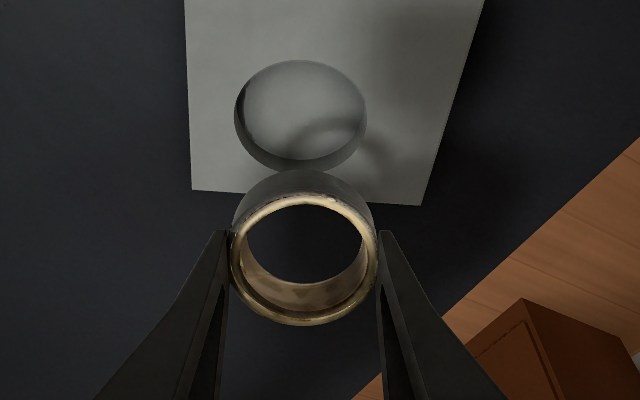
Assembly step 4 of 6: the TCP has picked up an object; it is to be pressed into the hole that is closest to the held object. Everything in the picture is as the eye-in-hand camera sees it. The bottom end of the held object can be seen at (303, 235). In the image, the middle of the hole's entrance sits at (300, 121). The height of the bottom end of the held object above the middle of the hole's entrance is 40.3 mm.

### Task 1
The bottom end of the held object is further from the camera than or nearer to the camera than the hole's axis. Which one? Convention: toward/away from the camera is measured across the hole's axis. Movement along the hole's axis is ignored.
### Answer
Further
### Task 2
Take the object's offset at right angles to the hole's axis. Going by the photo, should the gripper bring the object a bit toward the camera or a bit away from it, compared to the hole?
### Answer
A bit toward the camera, 18 mm.
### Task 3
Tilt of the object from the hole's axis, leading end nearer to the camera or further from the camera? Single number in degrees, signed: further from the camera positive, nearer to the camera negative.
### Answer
16
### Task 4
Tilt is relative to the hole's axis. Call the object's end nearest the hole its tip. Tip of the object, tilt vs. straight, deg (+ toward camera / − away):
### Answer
-16°
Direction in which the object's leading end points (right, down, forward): [-0.02, -0.39, 0.92]
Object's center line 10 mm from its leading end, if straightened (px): (304, 258)
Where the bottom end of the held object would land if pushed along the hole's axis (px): (302, 162)
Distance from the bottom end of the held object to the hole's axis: 18 mm
